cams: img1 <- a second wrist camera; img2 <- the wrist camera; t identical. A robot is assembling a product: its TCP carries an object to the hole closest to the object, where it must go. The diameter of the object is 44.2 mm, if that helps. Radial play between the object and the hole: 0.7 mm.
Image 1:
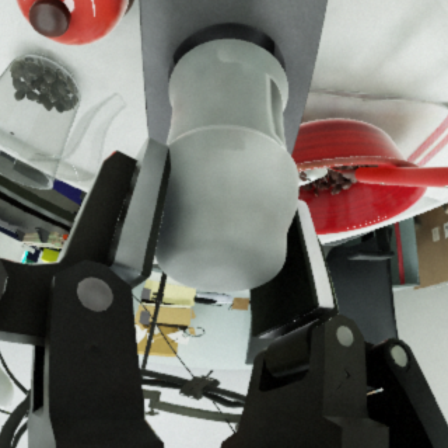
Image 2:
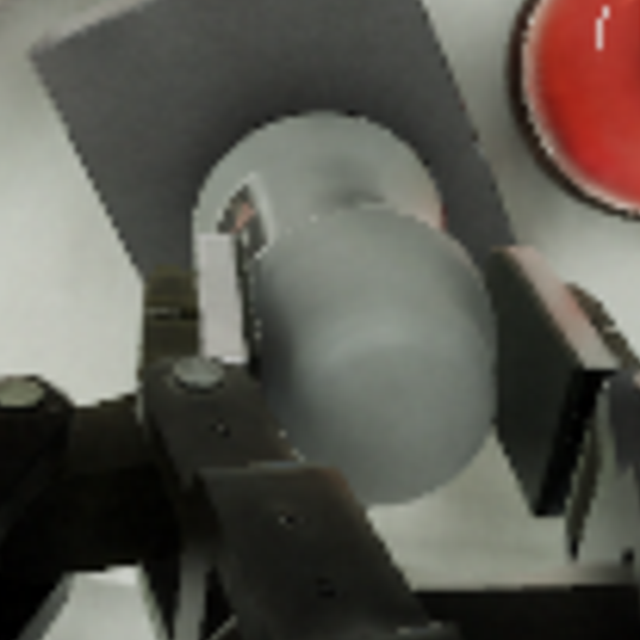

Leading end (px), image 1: (228, 92)
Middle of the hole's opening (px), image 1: (227, 77)
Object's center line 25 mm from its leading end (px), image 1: (226, 136)
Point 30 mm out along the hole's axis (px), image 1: (234, 129)
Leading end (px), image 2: (317, 232)
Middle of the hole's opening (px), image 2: (321, 230)
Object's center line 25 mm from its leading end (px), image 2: (338, 285)
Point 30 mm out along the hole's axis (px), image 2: (327, 296)
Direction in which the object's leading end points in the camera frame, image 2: [0.00, -0.31, 0.95]
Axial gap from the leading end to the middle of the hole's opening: 0.0065 m
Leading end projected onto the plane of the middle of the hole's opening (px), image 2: (316, 220)
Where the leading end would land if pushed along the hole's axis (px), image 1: (227, 82)

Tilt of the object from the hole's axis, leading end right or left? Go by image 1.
Right

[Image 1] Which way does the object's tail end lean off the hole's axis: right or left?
Left

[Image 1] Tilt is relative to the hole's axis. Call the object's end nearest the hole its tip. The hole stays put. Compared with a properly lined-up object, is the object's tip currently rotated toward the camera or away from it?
The tip is rotated 2° away from the camera.

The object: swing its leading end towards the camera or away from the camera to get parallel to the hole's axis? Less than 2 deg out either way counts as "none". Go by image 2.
none

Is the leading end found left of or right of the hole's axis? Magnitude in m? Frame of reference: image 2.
0.0007 m left
